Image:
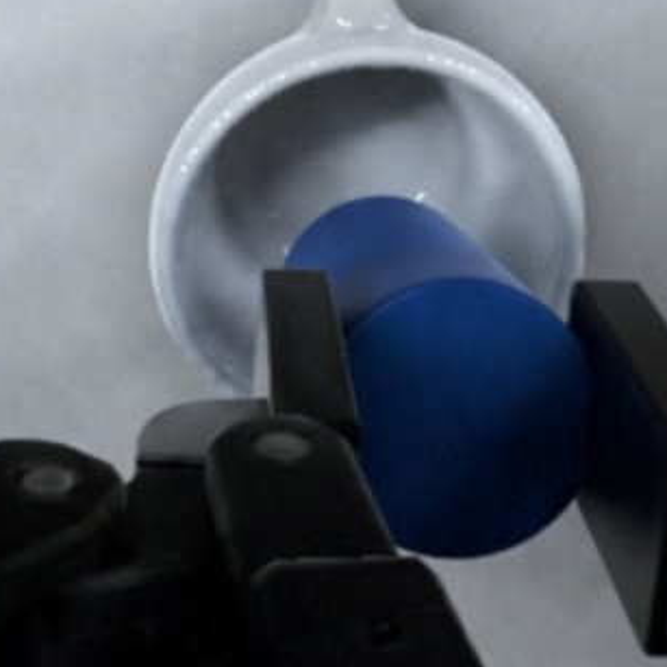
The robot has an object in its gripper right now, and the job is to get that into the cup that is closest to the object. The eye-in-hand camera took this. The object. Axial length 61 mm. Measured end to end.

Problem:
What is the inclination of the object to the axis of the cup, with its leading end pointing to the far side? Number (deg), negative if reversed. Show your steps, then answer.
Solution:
If it were straight, the object would be seen about 25° from end-on
It's seen about 14° from end-on
Its tail end leans 25 - 14 = 11° to the near side, so its leading end points to the far side
=> 11

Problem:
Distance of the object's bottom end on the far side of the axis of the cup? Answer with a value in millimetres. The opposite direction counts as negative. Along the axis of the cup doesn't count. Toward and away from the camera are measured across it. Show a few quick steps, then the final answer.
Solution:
Leading end at [380, 298], cup at [372, 257]
Gap along the axis ≈ 5.9 mm
Pushed straight in, it lands at [374, 281]
Its miss has a component of 24.1 px to the far side
Scale that way ≈ 6.43 px/mm
Offset = 24.1 / 6.43 = 3.7 mm
=> 3.7

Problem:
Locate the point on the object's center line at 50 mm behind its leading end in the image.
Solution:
[441, 393]

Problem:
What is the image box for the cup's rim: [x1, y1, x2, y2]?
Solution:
[177, 68, 567, 431]

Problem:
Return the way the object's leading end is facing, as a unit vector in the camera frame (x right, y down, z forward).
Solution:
[-0.03, -0.09, 1.00]

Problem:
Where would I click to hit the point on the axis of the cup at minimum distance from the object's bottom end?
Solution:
[378, 273]

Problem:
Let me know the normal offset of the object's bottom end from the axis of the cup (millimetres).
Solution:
3.8 mm
